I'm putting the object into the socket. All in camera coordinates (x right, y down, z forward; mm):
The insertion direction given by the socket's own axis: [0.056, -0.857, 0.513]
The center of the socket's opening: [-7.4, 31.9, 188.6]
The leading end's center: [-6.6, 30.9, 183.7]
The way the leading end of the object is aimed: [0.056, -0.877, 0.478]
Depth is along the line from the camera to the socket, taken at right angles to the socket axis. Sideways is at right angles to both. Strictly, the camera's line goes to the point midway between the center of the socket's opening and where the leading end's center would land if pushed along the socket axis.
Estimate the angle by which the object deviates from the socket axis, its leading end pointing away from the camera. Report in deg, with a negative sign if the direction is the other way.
-2
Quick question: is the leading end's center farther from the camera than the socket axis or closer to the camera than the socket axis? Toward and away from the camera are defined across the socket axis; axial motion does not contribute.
Closer
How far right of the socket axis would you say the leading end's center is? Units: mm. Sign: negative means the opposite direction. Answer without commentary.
+0.6
